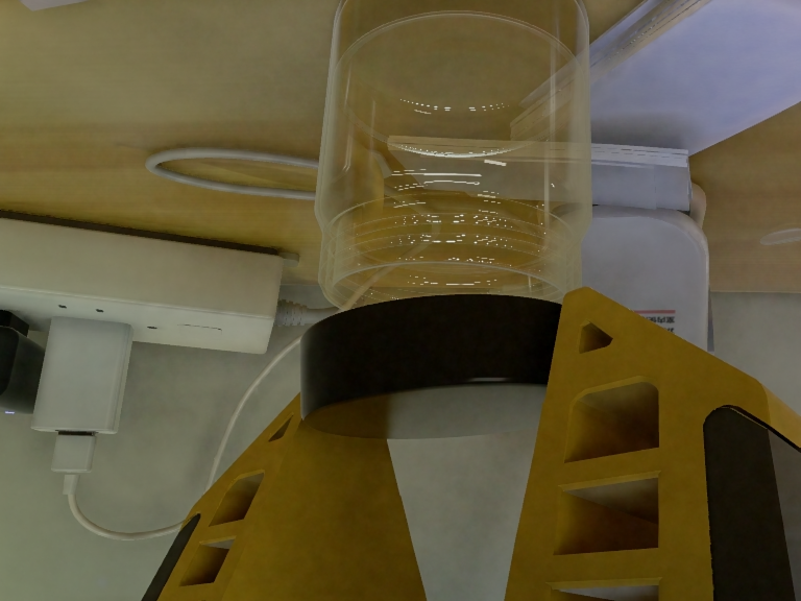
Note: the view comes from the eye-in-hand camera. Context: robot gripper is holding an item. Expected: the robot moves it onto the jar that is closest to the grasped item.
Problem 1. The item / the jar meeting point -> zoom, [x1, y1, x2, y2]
[260, 90, 680, 510]
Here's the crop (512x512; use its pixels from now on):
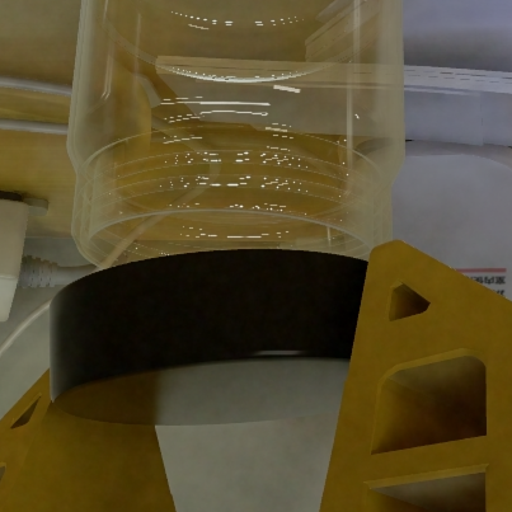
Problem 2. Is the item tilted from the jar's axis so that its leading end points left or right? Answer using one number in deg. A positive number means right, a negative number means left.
-7
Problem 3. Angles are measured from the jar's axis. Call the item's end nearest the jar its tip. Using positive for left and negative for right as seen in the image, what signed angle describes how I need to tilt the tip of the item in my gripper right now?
-7°
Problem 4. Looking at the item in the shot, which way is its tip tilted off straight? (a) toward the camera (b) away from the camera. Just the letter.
b
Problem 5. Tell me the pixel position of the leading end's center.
x=225, y=301
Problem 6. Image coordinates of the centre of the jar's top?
x=228, y=257
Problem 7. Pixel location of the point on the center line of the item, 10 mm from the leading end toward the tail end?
x=231, y=371
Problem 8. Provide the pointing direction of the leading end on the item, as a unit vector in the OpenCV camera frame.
[-0.06, -0.94, 0.34]
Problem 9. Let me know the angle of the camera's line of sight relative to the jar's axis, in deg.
74
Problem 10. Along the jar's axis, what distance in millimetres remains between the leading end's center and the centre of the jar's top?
7 mm
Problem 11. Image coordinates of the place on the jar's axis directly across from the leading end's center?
x=226, y=302
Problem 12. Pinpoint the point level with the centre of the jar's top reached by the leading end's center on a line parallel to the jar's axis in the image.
x=227, y=257
